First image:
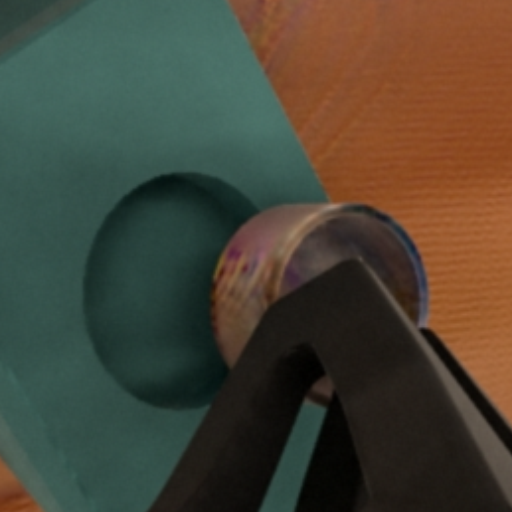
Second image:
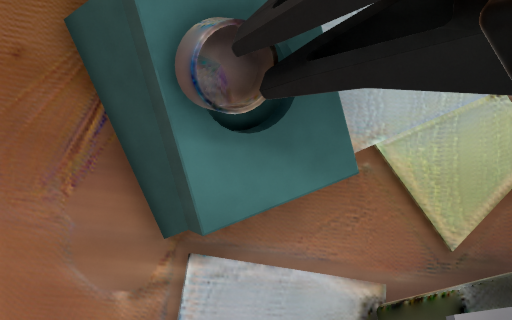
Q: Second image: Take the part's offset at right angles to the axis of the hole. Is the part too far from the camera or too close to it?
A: Too close to the camera, by 13 mm.

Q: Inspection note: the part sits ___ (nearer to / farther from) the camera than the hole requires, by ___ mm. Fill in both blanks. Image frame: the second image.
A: Nearer to, 13 mm

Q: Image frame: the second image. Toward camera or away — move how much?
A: 13 mm away from the camera.

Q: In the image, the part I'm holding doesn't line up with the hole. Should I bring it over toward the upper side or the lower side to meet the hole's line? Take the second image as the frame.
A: lower

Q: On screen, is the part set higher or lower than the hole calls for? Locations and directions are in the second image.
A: higher
